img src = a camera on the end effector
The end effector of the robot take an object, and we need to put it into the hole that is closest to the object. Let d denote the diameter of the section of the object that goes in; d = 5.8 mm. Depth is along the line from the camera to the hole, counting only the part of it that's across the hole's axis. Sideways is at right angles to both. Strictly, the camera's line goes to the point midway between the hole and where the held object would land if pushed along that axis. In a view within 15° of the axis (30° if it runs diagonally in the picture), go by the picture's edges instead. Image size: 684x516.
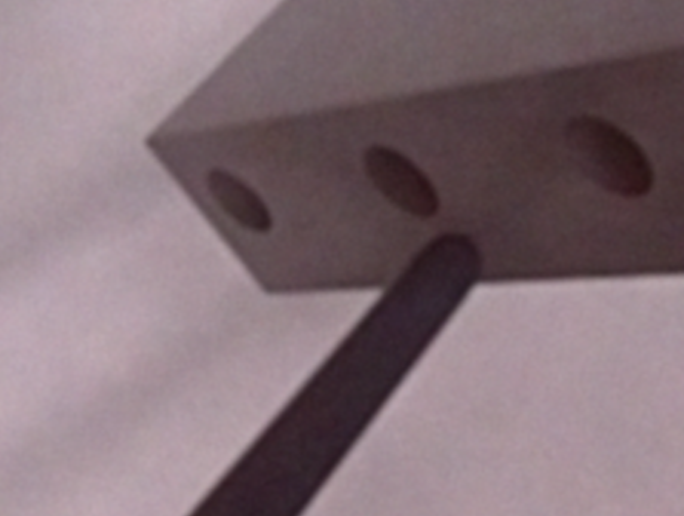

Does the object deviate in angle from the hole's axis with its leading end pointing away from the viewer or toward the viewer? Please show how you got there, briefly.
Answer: If it were straight, the object would be seen about 62° from end-on
It's seen about 55° from end-on
Its back end leans 62 - 55 = 7° toward the viewer, so its leading end points away from the viewer
Final answer: Away
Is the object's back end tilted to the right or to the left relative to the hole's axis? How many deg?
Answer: Right, 1°
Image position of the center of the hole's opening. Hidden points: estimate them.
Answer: (400, 181)
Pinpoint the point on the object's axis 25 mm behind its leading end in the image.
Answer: (252, 507)
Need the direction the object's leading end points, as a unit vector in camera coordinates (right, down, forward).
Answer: [0.54, -0.65, 0.54]
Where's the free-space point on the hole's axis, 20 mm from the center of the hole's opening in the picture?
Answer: (214, 388)
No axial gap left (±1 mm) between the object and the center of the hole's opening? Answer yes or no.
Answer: Yes
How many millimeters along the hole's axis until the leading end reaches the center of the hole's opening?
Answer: 0.6 mm
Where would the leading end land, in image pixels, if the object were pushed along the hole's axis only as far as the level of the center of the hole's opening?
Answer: (471, 239)
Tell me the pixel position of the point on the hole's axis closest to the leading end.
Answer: (395, 187)
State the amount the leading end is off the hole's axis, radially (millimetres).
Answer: 6.2 mm
